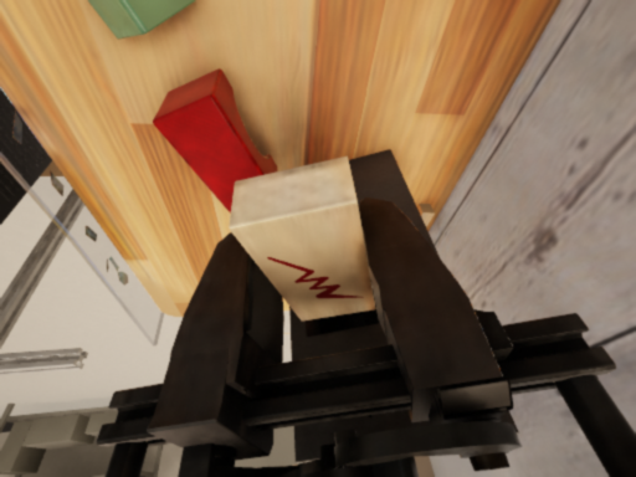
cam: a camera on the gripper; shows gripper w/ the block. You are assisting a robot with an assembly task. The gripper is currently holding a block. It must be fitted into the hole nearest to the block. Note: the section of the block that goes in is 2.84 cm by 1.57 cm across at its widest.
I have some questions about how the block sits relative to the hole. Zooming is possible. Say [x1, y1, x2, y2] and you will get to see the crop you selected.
[200, 130, 420, 350]
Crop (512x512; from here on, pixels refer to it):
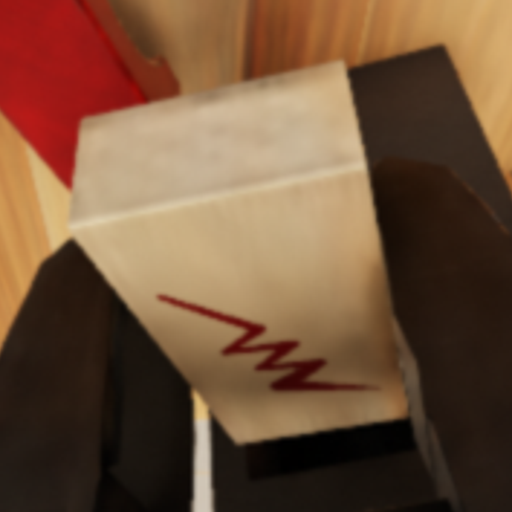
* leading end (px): [316, 389]
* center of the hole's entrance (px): [327, 415]
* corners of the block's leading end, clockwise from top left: [233, 361], [392, 334], [409, 420], [237, 446]
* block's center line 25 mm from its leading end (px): [287, 318]
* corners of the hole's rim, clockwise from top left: [241, 387], [401, 354], [425, 448], [247, 481]
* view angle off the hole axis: 26 deg
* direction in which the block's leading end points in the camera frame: [0.21, 0.56, 0.80]
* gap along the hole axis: 10.5 mm
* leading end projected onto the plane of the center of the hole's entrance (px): [328, 415]
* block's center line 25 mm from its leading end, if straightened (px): [282, 309]
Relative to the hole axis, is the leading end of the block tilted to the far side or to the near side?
far side
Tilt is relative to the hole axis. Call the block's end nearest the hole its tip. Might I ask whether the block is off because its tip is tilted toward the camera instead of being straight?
No
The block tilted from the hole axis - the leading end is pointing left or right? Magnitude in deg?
0 deg
